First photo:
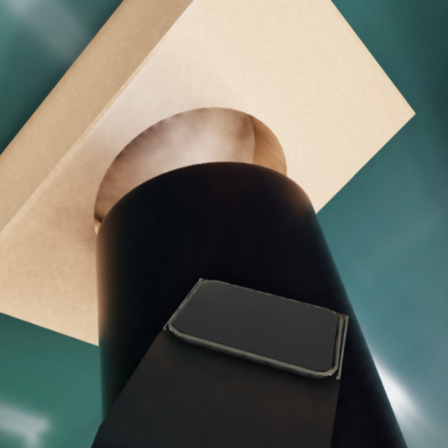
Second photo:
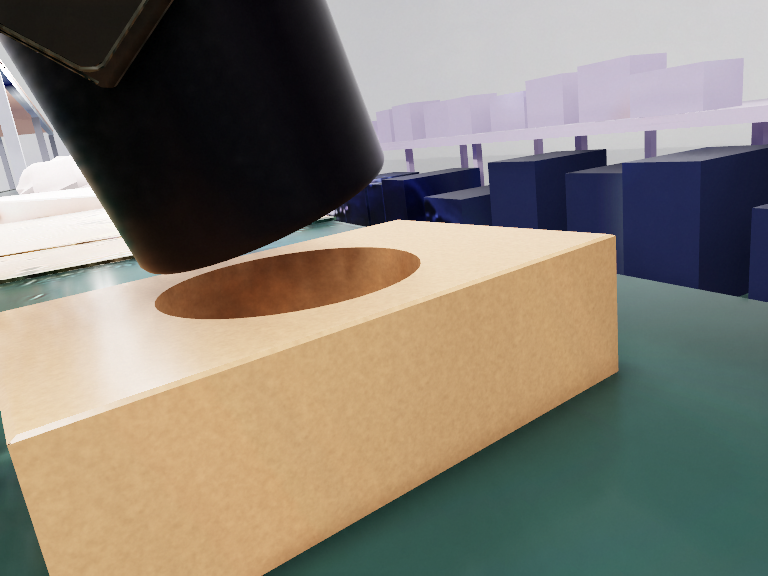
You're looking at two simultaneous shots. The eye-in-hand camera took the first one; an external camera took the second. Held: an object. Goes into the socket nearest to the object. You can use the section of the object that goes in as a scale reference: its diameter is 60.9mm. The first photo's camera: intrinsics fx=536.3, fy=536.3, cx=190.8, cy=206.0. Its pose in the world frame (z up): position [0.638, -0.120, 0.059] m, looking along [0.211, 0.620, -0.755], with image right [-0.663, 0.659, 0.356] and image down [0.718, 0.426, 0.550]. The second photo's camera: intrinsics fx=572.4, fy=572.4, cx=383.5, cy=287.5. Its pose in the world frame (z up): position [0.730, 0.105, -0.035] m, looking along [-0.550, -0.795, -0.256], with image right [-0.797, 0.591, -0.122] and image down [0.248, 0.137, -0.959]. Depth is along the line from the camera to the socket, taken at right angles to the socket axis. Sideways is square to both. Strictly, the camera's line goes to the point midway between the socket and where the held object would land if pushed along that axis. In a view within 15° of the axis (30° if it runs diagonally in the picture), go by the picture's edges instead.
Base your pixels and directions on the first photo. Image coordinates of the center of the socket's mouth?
[195, 202]
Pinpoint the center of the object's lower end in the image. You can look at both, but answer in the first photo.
[205, 239]
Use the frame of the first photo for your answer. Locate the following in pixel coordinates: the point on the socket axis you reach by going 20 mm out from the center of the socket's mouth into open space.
[221, 242]
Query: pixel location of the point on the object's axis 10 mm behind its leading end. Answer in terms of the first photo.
[212, 268]
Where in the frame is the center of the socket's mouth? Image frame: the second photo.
[291, 276]
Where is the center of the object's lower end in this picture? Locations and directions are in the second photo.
[264, 206]
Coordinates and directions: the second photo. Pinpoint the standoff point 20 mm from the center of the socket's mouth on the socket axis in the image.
[277, 193]
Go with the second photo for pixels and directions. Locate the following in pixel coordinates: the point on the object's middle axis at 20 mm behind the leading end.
[224, 124]
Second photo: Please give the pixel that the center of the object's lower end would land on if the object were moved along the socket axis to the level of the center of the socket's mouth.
[276, 277]
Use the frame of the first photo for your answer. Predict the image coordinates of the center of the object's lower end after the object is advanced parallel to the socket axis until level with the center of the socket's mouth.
[184, 205]
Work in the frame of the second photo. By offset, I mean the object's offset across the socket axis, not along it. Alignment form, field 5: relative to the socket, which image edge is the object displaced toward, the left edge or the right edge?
Left edge
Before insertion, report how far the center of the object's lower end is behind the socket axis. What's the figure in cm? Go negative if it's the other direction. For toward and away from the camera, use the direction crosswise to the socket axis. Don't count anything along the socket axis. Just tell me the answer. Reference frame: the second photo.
0.1
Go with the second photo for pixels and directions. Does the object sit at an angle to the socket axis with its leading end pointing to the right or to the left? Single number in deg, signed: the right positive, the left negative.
16
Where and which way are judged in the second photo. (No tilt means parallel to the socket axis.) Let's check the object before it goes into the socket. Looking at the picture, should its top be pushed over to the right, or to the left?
Right
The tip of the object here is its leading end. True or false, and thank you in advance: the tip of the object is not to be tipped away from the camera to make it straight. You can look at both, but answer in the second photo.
True
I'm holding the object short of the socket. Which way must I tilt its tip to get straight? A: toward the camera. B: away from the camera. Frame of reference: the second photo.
A
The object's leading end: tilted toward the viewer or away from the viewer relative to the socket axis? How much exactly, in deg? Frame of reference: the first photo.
7 degrees toward
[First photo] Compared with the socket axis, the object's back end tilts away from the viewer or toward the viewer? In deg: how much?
7 degrees away
